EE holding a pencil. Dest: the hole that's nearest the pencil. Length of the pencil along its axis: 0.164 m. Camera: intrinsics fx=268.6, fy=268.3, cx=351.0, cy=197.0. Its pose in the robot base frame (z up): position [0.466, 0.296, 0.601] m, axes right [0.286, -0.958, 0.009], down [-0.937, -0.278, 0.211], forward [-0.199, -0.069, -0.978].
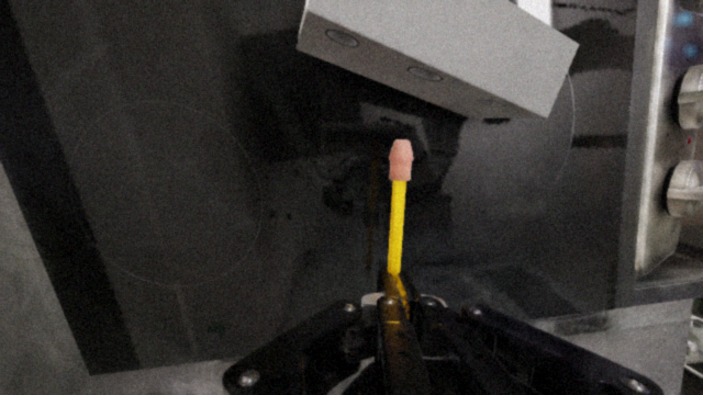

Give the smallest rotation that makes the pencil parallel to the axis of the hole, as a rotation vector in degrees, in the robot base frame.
[0, -3, -14]
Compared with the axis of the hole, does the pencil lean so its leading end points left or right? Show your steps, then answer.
Leading end at (402, 139)
50 mm back along its center line: (396, 227)
If it were straight, that would be at (374, 222)
The difference has a component of 21.9 px right
At about 1.72 px/mm, that's 21.9 / 1.72 = 12.7 mm
Its tail end leans asin(12.7 / 50) = 15° that way, so its leading end points left
Answer: Left
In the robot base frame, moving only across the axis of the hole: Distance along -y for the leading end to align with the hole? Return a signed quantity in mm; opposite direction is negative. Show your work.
Move right ≈ 0.5 mm, along [0.00, -0.98, 0.18]
Move to the far side ≈ 0.0 mm, along [0.00, -0.18, -0.98]
y: 0.5 × -0.98 + 0.0 × -0.18 = -0.5 mm
Answer: 0.5
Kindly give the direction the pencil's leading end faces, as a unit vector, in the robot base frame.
[0.97, 0.25, -0.05]
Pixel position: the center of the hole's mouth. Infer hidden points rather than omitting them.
(424, 74)
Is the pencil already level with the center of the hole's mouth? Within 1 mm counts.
No
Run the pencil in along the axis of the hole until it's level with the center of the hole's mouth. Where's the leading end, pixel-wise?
(423, 74)
